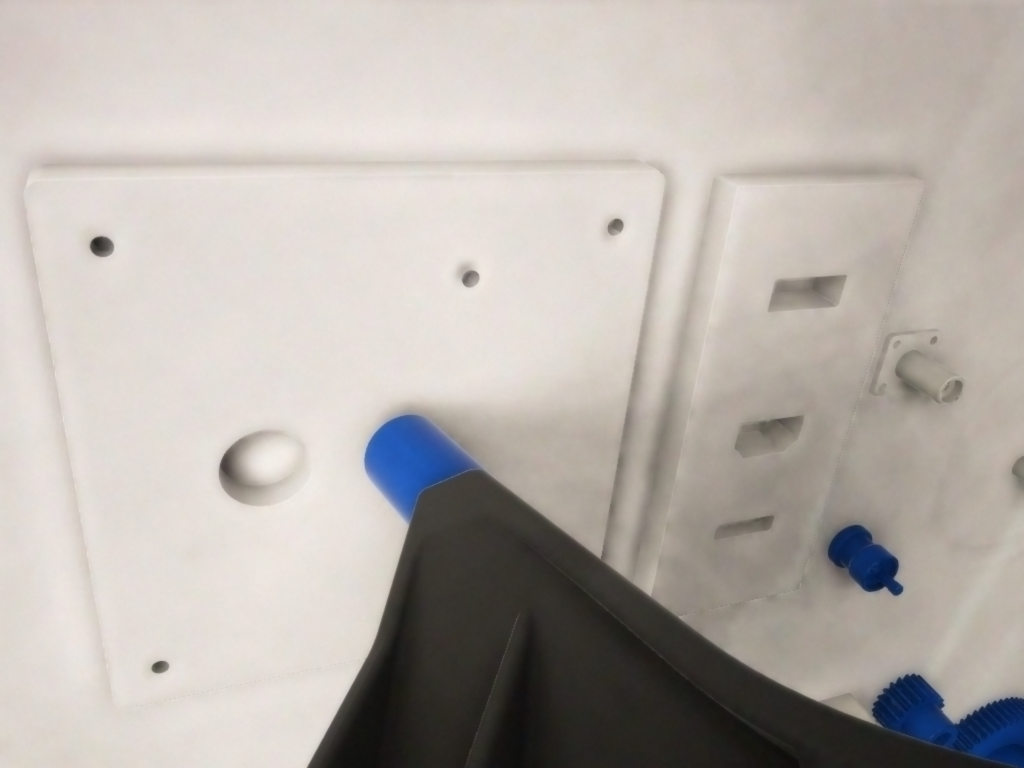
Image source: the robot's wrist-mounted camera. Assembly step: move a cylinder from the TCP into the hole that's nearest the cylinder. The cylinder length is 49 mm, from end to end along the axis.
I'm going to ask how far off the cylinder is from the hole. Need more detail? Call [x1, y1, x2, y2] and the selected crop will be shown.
[140, 190, 640, 690]
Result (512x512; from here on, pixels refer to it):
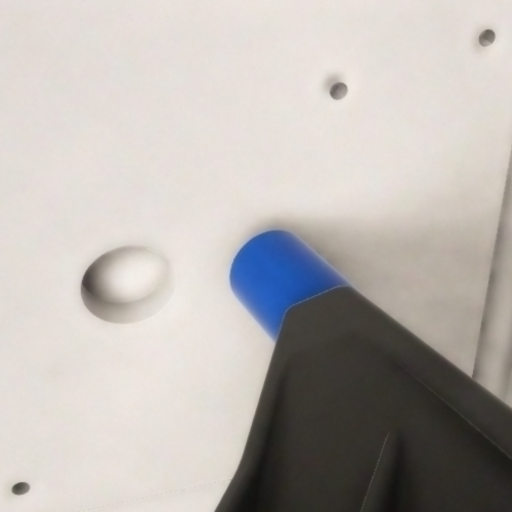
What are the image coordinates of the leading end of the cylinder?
(269, 269)
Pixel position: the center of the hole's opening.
(129, 286)
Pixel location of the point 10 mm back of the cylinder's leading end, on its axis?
(292, 292)
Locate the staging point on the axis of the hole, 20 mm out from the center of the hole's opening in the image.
(145, 351)
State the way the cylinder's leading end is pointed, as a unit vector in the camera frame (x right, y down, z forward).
[-0.49, -0.33, 0.81]
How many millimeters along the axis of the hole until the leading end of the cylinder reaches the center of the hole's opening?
9.6 mm
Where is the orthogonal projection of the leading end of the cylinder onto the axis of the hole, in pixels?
(137, 315)
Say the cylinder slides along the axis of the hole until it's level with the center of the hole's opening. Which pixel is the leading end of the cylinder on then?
(256, 243)
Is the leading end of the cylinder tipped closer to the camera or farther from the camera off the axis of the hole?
farther
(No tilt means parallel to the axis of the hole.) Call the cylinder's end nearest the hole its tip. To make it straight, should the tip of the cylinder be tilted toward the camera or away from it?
The tip should be tilted 5° toward the camera.
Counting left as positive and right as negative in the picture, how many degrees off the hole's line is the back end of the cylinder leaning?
-9°
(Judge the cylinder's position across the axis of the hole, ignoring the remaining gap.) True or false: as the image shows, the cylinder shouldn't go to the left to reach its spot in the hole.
False
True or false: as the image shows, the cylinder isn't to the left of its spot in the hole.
True
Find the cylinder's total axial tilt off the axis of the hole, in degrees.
11 degrees
